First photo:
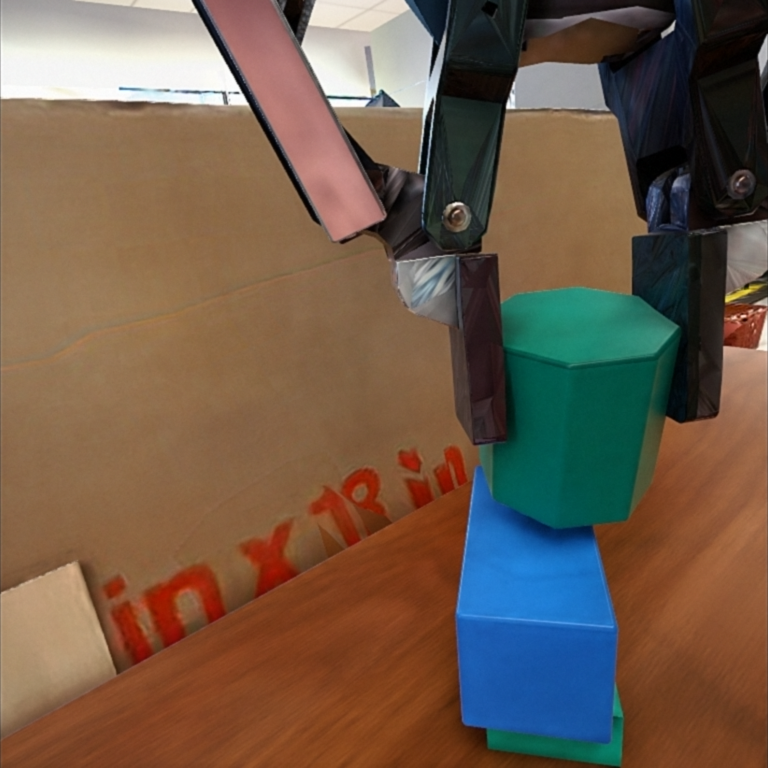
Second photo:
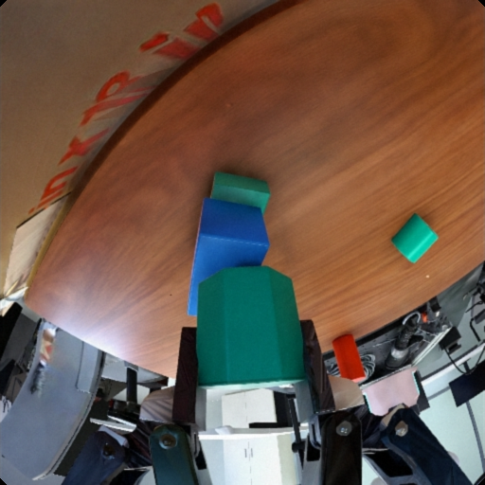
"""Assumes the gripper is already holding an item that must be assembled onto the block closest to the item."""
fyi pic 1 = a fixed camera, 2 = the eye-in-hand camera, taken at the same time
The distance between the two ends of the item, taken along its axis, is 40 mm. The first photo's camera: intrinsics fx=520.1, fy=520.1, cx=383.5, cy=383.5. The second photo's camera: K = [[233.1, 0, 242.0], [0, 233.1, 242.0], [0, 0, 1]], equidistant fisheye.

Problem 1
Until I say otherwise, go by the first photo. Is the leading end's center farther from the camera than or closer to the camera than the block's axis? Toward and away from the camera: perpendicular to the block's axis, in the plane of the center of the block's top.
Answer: farther

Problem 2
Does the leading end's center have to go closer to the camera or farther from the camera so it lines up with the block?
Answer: closer

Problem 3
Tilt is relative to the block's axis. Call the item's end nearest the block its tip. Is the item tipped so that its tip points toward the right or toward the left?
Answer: Its tip points toward the left.

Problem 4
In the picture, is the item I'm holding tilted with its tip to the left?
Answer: Yes

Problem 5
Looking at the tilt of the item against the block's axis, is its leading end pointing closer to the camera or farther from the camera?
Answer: farther

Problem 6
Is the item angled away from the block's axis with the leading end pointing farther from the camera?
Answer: yes

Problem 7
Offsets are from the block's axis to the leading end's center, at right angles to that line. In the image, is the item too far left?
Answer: No
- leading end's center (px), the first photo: [561, 470]
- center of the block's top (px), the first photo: [528, 525]
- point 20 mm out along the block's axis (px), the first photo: [527, 449]
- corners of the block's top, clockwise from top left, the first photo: [474, 463], [579, 465], [620, 629], [454, 615]
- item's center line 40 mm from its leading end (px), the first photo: [575, 320]
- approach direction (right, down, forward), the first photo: [0.10, 0.94, 0.32]
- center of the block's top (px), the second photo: [221, 286]
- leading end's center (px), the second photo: [245, 289]
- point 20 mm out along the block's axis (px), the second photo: [221, 323]
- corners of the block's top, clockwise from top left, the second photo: [198, 233], [271, 244], [237, 320], [186, 315]
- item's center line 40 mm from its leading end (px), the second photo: [252, 386]
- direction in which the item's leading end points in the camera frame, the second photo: [-0.06, -0.78, 0.62]
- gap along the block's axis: 8.7 mm
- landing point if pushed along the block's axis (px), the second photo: [243, 274]
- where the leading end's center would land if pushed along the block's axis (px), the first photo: [560, 501]
